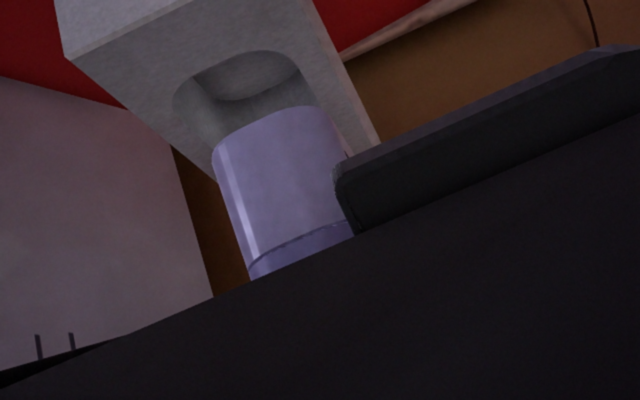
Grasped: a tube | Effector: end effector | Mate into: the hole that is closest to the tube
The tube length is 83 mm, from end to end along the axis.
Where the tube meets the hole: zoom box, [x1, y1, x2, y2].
[90, 0, 450, 360]
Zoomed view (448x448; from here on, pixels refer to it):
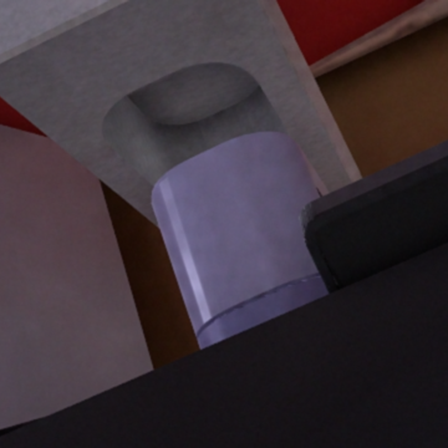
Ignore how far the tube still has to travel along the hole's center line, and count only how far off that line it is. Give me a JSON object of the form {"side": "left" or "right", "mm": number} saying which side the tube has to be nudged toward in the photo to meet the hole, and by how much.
{"side": "left", "mm": 3}
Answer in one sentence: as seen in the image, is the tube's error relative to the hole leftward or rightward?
Its error is rightward.
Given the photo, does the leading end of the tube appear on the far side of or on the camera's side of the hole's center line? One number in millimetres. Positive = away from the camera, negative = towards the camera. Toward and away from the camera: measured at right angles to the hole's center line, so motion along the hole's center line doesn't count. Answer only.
-1
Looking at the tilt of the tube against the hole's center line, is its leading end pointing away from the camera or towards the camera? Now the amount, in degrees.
Towards, 4°
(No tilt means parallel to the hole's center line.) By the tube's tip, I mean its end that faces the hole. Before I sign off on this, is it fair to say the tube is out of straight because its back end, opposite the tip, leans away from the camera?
Yes
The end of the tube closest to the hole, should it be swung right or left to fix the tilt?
It should be swung right.
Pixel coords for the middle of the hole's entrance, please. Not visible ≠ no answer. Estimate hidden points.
(208, 145)
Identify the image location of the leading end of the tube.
(247, 196)
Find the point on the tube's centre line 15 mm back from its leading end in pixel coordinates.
(282, 289)
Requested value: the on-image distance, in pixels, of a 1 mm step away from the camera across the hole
3.7
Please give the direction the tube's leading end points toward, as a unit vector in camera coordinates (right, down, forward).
[-0.34, -0.87, 0.34]
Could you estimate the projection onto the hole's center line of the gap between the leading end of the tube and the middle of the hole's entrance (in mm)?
11 mm
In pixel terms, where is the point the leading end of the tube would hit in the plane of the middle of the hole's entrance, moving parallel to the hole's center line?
(226, 136)
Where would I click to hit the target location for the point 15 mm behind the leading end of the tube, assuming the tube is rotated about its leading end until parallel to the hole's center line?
(278, 288)
